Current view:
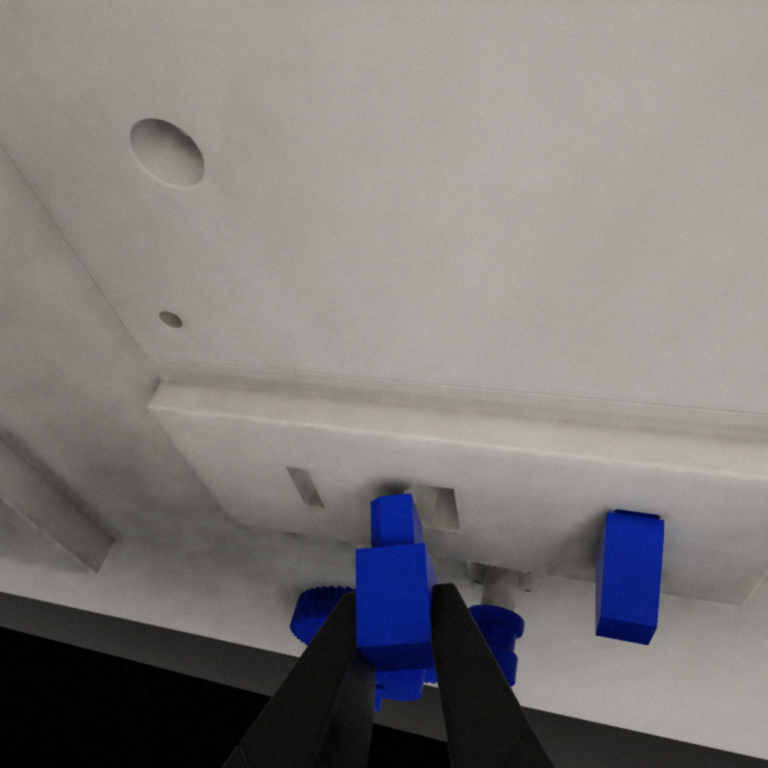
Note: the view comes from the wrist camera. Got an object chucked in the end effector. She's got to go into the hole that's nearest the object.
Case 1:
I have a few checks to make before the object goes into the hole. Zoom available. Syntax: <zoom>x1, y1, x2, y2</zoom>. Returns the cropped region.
<zoom>190, 388, 570, 768</zoom>
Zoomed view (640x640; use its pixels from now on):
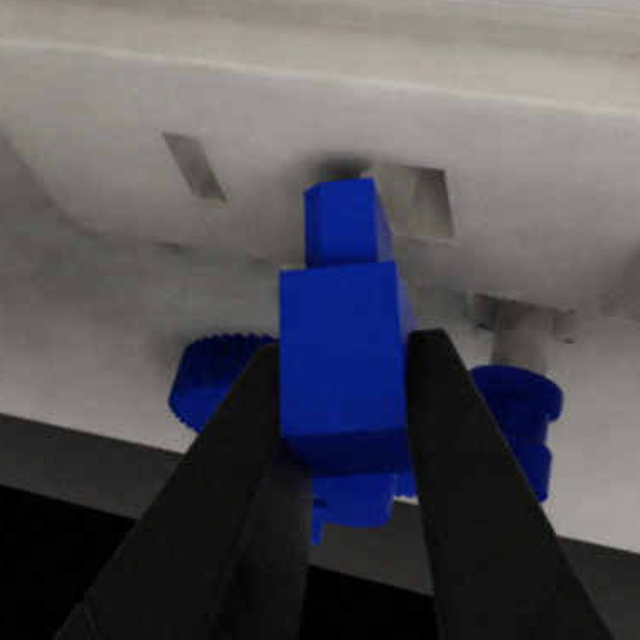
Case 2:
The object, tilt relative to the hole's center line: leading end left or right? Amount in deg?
Left, 16 degrees
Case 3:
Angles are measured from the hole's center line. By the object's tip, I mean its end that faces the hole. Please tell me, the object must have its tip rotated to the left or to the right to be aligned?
To the right.
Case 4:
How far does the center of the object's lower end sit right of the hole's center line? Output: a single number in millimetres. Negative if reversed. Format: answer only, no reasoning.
-7
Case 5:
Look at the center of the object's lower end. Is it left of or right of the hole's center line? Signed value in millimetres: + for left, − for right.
7
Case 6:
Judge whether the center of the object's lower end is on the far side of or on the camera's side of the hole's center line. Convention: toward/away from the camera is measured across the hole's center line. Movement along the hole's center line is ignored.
Camera's side
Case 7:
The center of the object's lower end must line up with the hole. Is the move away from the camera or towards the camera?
Away
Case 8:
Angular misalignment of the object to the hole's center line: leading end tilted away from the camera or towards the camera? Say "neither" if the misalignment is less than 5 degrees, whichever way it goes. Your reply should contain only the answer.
neither
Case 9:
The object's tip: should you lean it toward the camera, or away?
away
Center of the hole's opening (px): [407, 203]
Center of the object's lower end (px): [348, 210]
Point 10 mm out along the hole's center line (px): [390, 282]
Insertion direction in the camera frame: [0.24, -0.78, 0.58]
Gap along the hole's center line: 5 mm
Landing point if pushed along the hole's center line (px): [357, 174]
